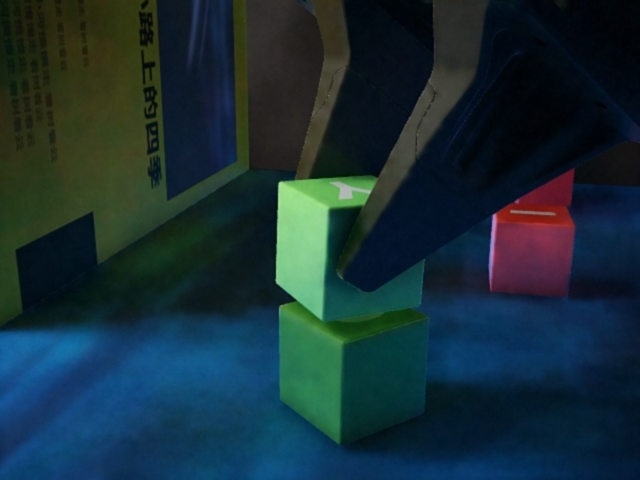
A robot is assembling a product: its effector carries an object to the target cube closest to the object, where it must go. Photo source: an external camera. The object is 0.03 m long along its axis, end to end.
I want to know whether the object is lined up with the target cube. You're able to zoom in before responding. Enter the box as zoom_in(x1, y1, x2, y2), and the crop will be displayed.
zoom_in(140, 60, 460, 380)
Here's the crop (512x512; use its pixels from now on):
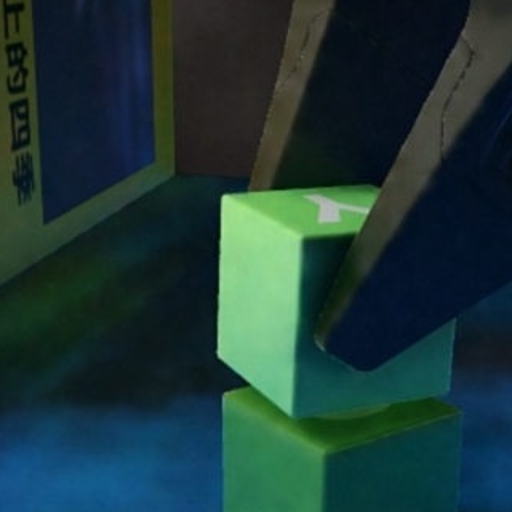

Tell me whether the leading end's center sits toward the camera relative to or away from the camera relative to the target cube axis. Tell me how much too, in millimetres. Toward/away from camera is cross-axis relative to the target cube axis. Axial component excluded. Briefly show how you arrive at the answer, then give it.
Leading end at [329, 376], target cube at [341, 400]
Gap along the axis ≈ 3.4 mm
Pushed straight on, it lands at [329, 394]
Its miss has a component of 5.5 px away from the camera
Scale that way ≈ 2.25 px/mm
Offset = 5.5 / 2.25 = 2.4 mm
Answer: 2.4 mm away

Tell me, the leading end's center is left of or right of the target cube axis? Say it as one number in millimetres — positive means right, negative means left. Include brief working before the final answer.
Leading end at [329, 376], target cube at [341, 400]
Gap along the axis ≈ 3.4 mm
Pushed straight on, it lands at [329, 394]
Its miss has a component of 12.3 px left
Scale that way ≈ 5.81 px/mm
Offset = 12.3 / 5.81 = 2.1 mm
Answer: -2.1

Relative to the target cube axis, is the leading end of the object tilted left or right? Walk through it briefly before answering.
Leading end at [329, 376]
20 mm back along its center line: [336, 264]
If it were straight, that would be at [332, 264]
The difference has a component of 4.1 px right
At about 5.98 px/mm, that's 4.1 / 5.98 = 0.7 mm
Its tail end leans asin(0.7 / 20) = 2° that way, so its leading end points left
Answer: Left

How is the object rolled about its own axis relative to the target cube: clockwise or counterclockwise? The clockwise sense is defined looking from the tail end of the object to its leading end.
Clockwise

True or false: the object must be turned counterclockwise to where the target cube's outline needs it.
True

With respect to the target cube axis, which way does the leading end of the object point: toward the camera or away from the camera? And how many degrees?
0°
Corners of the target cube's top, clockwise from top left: [220, 391], [355, 356], [466, 409], [324, 452]
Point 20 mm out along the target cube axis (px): [344, 288]
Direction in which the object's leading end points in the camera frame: [-0.04, 0.95, 0.30]
